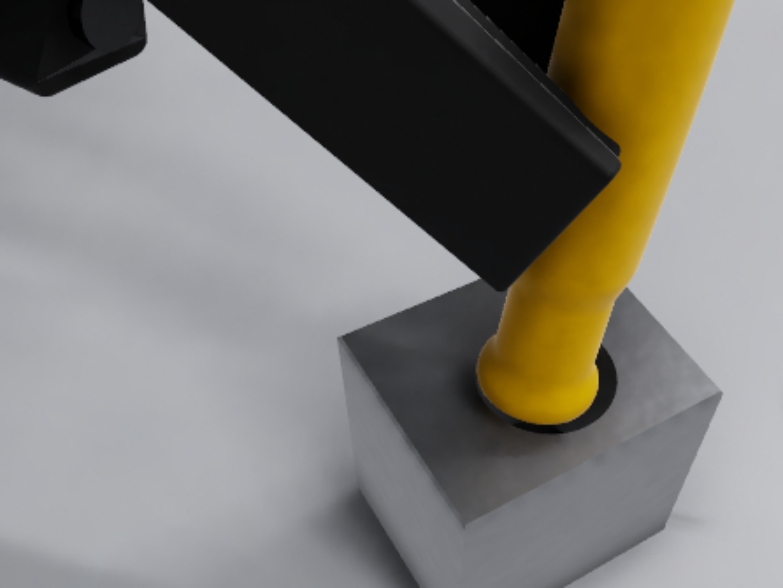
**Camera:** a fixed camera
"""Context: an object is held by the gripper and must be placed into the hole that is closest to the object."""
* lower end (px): (535, 383)
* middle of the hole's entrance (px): (546, 374)
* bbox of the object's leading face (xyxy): [475, 341, 593, 429]
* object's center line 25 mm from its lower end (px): (572, 258)
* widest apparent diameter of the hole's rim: 143 px
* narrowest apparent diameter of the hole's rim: 113 px
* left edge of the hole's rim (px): (475, 363)
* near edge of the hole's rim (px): (537, 433)
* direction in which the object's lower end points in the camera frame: [-0.20, 0.68, 0.71]
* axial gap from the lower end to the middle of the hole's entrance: 2.4 mm
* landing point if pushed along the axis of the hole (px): (533, 392)
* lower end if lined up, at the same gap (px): (547, 365)

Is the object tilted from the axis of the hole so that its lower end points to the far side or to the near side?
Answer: near side

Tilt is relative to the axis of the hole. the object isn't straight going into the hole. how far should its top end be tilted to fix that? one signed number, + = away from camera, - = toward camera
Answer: -9.2°

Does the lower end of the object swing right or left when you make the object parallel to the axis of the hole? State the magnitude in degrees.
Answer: 5.8° right

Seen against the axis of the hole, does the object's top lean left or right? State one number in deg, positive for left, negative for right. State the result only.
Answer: -5.8

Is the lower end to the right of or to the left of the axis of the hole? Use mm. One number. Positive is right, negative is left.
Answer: -1.6

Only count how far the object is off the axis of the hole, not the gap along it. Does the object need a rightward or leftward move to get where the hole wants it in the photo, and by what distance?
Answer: Rightward, 1.6 mm

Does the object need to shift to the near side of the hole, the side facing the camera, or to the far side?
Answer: far

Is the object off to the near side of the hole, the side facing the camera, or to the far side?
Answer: near
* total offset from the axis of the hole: 4.3 mm
